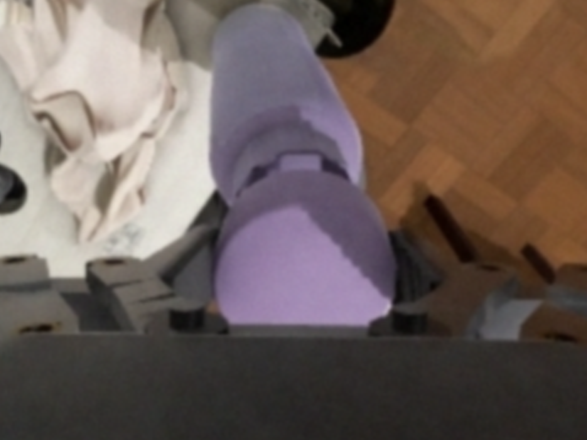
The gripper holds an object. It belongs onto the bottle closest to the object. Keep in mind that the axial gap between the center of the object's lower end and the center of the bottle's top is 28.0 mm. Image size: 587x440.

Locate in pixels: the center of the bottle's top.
(298, 207)

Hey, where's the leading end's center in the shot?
(303, 244)

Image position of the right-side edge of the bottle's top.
(361, 192)

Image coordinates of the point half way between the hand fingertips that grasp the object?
(303, 256)

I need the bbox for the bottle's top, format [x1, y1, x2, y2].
[235, 150, 360, 258]

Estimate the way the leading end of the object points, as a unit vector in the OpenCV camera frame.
[-0.01, -0.37, 0.93]

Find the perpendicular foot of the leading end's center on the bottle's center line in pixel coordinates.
(309, 250)

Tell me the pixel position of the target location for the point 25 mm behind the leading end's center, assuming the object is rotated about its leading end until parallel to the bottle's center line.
(315, 293)

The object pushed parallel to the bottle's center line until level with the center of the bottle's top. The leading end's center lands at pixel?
(293, 202)

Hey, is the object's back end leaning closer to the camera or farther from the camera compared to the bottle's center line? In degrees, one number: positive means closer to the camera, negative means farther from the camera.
+8

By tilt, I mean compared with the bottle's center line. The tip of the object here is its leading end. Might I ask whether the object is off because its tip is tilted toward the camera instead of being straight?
No

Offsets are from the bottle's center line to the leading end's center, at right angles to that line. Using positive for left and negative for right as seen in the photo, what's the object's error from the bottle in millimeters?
+1.5 mm

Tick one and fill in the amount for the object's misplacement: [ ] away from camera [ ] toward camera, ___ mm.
Toward camera, 2.8 mm

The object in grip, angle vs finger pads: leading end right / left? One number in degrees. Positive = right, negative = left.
-1

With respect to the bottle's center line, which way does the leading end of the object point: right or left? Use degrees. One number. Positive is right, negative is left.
+6

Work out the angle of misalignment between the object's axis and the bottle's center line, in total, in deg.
10°
